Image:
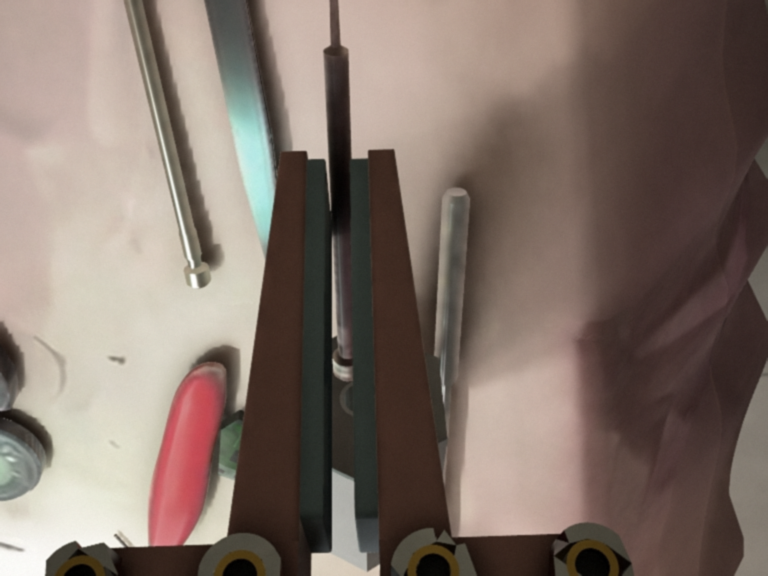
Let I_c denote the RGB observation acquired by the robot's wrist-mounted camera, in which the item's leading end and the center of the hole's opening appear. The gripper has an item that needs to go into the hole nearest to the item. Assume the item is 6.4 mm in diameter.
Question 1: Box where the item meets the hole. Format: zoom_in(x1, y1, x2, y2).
zoom_in(190, 280, 410, 500)
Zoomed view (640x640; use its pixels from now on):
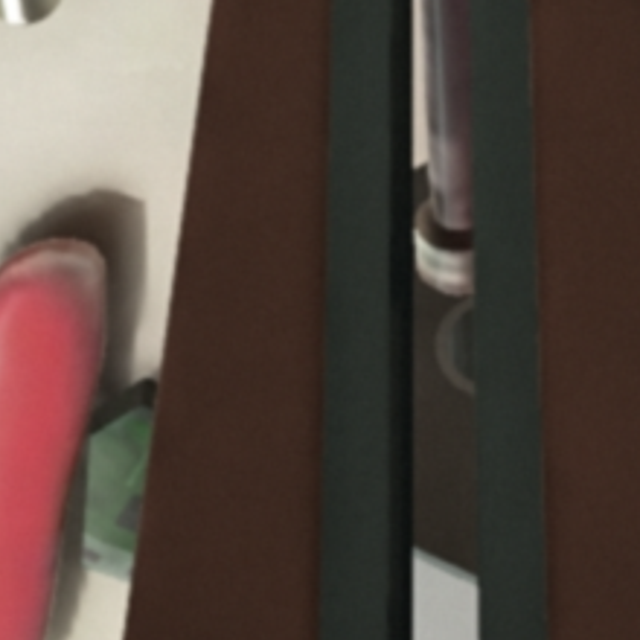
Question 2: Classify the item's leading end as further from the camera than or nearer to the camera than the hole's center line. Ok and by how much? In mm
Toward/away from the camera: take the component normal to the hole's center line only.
0 mm
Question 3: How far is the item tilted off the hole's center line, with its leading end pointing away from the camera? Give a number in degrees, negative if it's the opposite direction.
-11
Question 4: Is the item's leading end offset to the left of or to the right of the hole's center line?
left
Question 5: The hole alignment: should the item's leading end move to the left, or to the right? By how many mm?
3 mm right
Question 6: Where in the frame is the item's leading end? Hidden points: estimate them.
[461, 269]
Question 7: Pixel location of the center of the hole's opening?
[499, 344]
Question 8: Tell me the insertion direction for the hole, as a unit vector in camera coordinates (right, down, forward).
[-0.01, 0.64, 0.77]
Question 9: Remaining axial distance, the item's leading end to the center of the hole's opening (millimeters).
10 mm
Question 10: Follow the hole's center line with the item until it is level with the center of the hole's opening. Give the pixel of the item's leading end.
[464, 346]
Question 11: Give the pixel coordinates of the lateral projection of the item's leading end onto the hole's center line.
[497, 267]
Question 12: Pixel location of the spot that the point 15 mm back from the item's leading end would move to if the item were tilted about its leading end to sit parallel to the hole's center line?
[454, 146]
